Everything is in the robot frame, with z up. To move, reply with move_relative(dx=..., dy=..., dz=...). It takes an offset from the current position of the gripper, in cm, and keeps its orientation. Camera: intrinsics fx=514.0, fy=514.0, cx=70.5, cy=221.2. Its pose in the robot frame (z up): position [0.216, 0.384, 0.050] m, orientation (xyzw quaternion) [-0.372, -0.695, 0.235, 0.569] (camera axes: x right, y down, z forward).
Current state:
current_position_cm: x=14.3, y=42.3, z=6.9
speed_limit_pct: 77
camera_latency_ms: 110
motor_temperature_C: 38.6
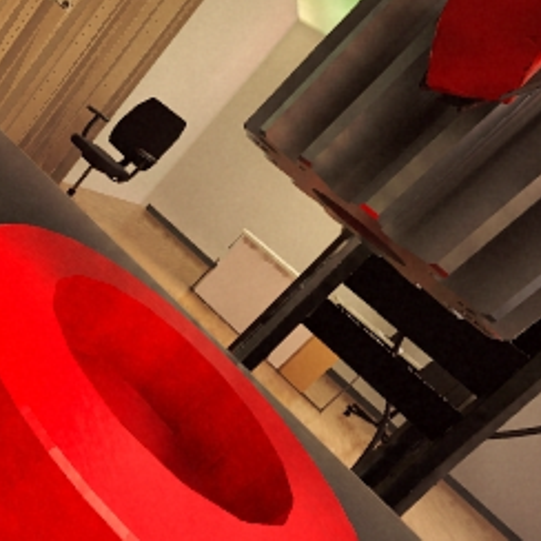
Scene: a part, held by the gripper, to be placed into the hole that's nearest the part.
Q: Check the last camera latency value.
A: 110 ms
